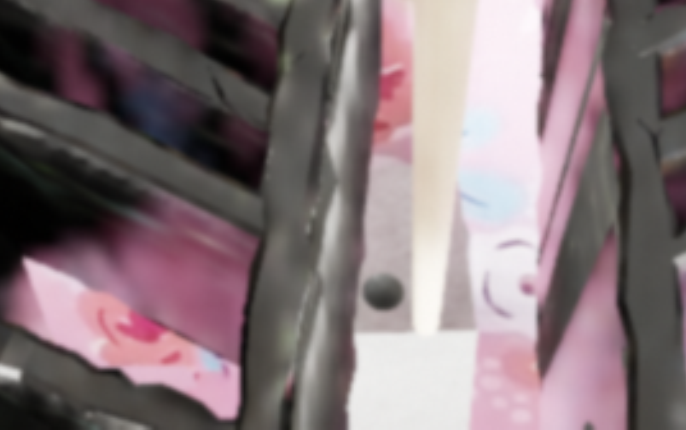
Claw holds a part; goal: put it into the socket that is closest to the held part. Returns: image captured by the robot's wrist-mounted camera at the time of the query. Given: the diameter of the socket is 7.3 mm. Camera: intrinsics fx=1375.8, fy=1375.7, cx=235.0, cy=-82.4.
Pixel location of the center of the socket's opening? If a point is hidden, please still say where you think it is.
[383, 291]

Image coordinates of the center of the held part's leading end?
[425, 324]

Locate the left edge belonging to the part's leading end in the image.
[412, 324]

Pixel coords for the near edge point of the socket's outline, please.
[382, 311]

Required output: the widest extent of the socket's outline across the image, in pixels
42

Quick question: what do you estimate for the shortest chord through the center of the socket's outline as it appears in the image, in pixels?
37

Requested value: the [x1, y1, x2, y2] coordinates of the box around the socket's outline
[362, 273, 404, 310]

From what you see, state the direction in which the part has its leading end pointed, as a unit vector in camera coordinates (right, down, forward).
[0.10, 0.52, 0.85]

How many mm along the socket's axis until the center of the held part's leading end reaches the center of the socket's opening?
3.2 mm

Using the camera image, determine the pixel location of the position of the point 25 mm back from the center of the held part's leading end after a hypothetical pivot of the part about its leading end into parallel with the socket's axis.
[428, 246]

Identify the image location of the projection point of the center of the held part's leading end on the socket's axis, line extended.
[383, 282]

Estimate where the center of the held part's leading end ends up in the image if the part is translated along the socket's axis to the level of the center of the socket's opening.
[425, 333]

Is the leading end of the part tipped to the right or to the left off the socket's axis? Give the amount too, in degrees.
0.1° right

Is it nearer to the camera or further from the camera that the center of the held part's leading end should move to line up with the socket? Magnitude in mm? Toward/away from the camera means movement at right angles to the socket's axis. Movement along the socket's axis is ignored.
7.6 mm further

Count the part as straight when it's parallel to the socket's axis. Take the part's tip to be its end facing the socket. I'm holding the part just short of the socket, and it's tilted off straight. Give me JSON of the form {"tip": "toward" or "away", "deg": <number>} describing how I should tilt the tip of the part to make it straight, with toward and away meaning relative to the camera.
{"tip": "toward", "deg": 13.4}

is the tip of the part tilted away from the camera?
yes
